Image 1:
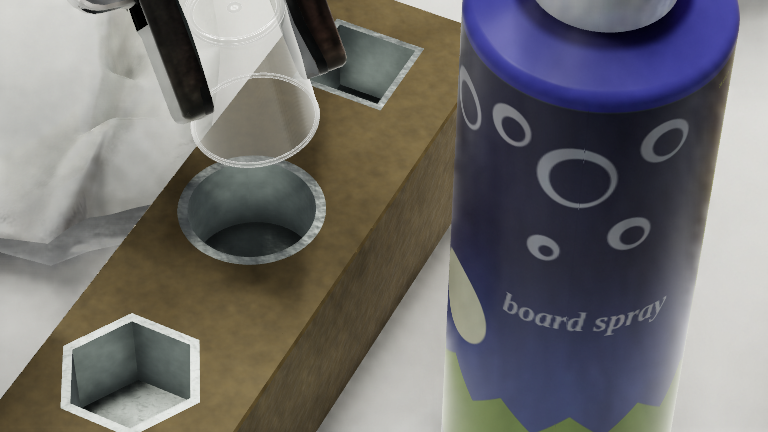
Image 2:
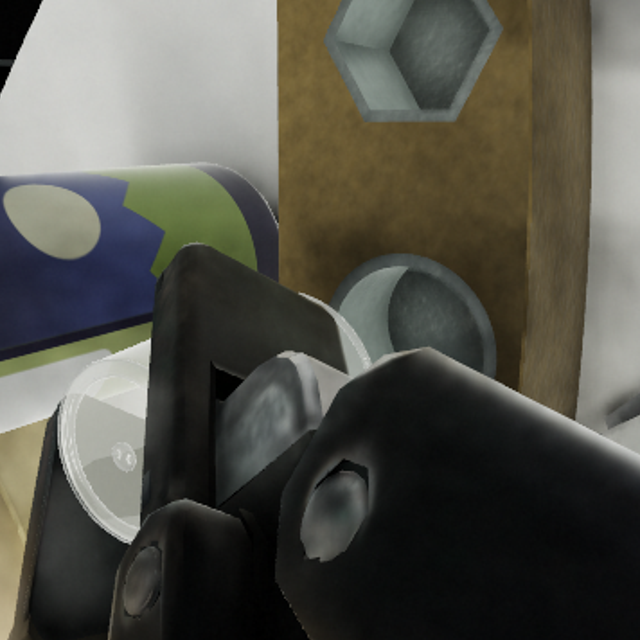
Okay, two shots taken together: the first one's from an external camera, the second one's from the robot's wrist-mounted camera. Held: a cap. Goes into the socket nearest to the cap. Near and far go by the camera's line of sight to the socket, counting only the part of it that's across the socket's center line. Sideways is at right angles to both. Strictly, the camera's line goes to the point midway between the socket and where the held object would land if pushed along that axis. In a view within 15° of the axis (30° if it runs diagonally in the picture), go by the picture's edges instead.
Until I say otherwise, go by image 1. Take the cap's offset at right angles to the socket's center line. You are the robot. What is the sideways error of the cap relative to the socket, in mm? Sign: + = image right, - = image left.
+1.7 mm
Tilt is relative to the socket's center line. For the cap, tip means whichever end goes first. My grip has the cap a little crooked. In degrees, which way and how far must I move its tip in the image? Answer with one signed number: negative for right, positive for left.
5.6°
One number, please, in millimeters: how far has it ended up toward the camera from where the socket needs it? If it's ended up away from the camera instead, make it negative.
+2.4 mm
